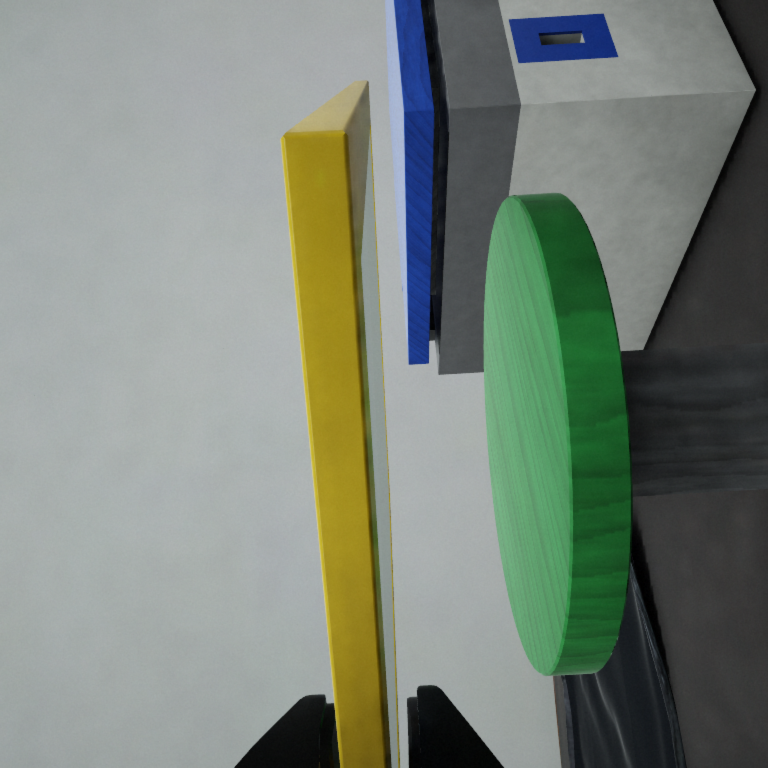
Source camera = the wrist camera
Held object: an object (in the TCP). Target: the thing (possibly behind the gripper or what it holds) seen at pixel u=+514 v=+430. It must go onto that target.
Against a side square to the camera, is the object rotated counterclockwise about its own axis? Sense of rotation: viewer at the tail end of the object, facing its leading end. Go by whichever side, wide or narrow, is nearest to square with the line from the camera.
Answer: No
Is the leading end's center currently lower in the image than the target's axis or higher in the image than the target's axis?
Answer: Lower
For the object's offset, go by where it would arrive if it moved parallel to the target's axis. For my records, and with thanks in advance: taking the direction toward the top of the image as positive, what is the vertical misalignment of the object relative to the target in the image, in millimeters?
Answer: -1 mm
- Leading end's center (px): (384,446)
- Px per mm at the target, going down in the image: 6.4
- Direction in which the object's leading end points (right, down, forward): [1.00, -0.05, -0.01]
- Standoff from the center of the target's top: 21 mm
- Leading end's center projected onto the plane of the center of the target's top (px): (515,438)
